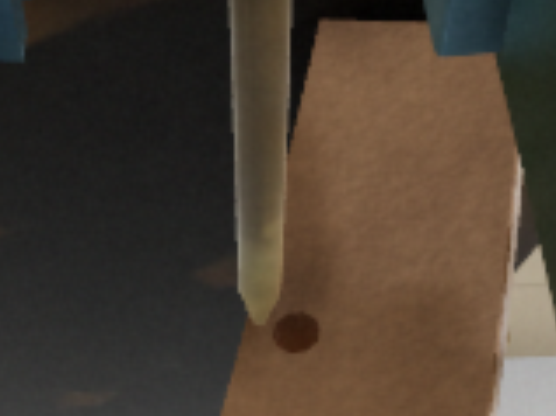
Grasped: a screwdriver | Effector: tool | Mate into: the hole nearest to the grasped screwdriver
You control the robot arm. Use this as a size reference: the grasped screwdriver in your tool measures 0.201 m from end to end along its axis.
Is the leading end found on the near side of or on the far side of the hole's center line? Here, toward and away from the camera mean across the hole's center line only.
far side

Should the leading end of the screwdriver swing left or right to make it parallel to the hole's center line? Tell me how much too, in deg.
right, 7°

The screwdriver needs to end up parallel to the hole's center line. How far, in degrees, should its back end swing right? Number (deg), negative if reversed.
-7

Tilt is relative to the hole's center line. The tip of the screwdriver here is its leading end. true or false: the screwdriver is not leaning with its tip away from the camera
false

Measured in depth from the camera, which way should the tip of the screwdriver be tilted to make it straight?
Toward the camera

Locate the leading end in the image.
(259, 319)

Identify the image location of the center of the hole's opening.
(296, 332)

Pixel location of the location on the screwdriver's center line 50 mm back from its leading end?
(256, 161)

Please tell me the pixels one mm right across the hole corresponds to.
6.5

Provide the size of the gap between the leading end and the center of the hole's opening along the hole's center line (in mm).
5 mm

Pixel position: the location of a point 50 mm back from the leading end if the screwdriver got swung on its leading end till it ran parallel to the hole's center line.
(195, 145)

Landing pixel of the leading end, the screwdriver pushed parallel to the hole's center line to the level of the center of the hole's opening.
(265, 333)
